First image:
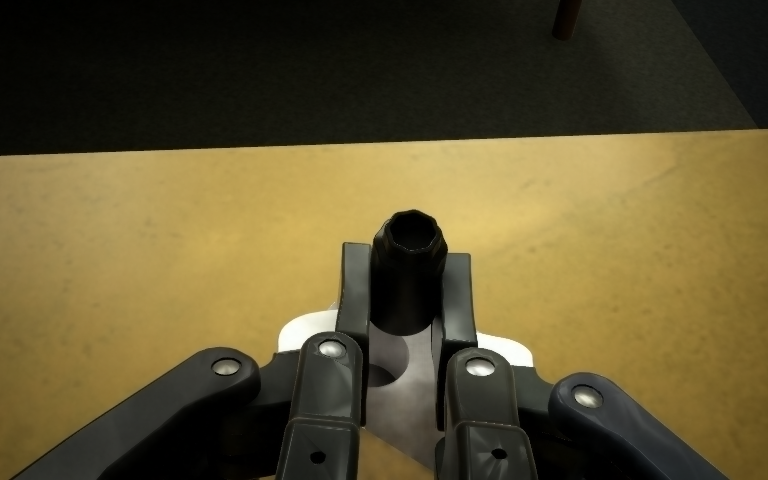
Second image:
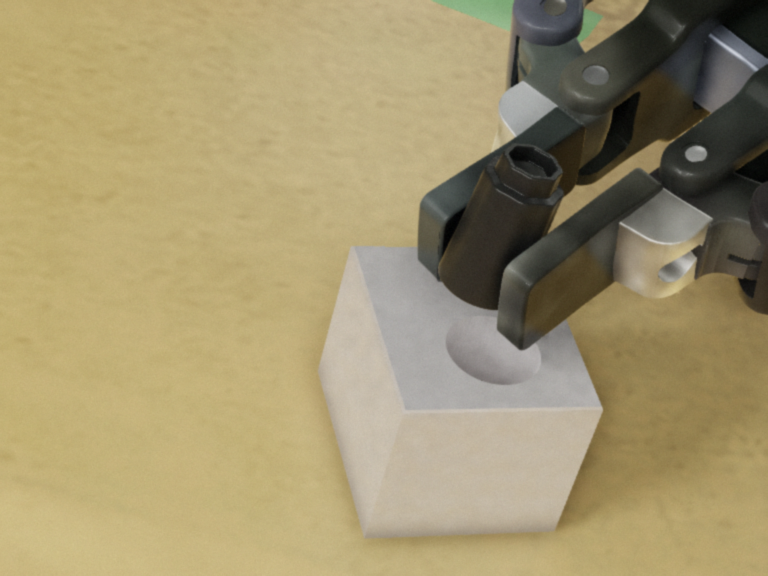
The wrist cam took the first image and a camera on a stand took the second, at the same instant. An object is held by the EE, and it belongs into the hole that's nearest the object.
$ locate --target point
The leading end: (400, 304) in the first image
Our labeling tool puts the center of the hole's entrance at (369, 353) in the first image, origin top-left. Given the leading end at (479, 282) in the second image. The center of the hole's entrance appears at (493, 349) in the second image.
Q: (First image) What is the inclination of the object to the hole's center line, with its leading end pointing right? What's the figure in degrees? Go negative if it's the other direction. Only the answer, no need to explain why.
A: 0
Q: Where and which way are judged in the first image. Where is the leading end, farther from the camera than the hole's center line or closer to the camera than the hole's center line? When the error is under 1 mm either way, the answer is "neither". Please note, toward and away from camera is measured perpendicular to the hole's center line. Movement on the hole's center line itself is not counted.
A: farther
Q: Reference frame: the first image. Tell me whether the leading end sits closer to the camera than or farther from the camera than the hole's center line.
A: farther
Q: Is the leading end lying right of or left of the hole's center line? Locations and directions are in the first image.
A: right
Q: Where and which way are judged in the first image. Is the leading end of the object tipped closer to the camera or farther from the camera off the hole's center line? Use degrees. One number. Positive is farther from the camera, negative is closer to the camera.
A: 8
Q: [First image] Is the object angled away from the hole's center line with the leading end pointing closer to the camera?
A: no
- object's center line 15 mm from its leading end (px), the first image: (406, 269)
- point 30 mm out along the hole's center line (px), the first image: (381, 271)
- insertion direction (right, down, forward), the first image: [-0.09, 0.68, 0.73]
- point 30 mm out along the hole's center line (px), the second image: (532, 235)
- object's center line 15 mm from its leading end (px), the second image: (506, 221)
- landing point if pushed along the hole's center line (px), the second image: (460, 338)
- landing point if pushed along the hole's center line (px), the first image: (393, 343)
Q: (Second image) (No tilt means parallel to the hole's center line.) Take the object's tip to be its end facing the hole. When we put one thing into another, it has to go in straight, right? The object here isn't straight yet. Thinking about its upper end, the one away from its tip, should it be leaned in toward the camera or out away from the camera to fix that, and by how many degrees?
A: In toward the camera, 6 degrees.
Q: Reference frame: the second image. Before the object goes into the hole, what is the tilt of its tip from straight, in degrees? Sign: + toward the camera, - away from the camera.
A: +6°
